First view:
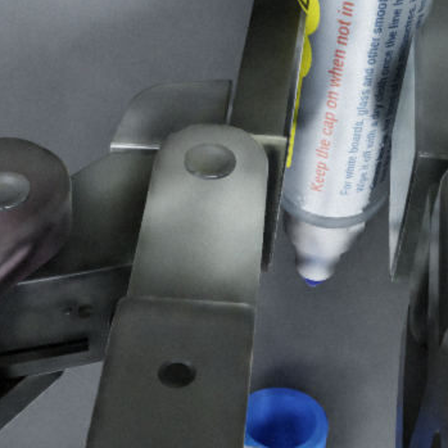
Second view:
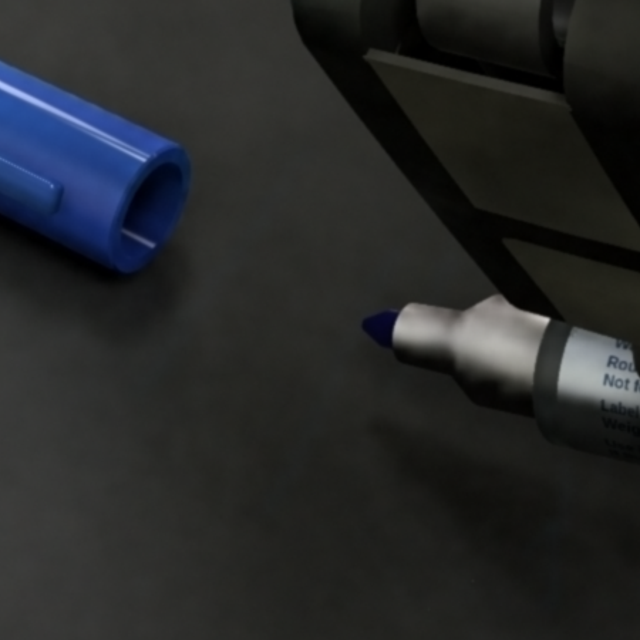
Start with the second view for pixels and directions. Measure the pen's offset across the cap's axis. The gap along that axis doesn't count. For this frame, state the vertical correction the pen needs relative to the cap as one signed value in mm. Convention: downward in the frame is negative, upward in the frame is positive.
+1.1 mm

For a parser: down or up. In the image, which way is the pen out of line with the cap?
down

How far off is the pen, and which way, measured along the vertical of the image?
1.1 mm toward the bottom

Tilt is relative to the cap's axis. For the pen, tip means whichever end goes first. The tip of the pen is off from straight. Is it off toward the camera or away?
away

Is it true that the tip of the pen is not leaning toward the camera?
Yes

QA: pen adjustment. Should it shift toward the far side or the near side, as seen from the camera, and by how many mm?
Far side, 1.2 mm

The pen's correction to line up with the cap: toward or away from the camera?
Away

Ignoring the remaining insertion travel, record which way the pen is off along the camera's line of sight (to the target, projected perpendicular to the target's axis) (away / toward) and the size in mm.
Toward, 1.2 mm

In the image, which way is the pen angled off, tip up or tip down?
Tip down
